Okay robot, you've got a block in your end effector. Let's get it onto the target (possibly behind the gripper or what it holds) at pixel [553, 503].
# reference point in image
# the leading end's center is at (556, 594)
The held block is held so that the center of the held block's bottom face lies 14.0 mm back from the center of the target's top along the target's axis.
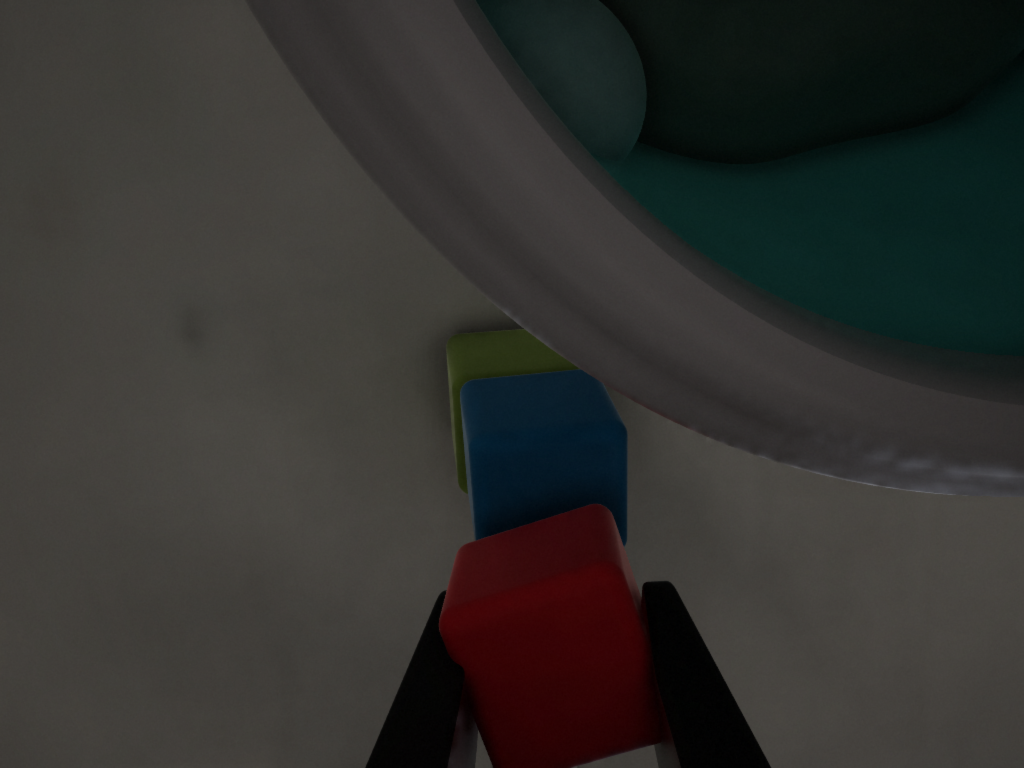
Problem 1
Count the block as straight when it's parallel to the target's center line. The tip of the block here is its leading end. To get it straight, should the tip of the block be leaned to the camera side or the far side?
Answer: Lean it 14° to the camera side.
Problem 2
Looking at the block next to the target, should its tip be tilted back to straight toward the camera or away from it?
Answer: Its tip should be tilted back toward the camera.
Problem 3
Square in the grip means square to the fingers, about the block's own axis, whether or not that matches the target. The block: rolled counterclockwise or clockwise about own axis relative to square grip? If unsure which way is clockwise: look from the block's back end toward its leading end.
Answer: counterclockwise
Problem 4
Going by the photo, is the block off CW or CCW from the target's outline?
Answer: It's off 16° CCW.
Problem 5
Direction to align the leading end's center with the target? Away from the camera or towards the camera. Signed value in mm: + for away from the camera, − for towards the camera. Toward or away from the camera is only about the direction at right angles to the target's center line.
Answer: -7
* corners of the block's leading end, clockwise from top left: (454, 544), (605, 496), (656, 644), (509, 687)
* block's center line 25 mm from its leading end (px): (557, 680)
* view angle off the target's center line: 33°
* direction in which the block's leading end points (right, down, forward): [0.04, -0.21, 0.98]
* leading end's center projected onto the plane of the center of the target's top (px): (542, 543)
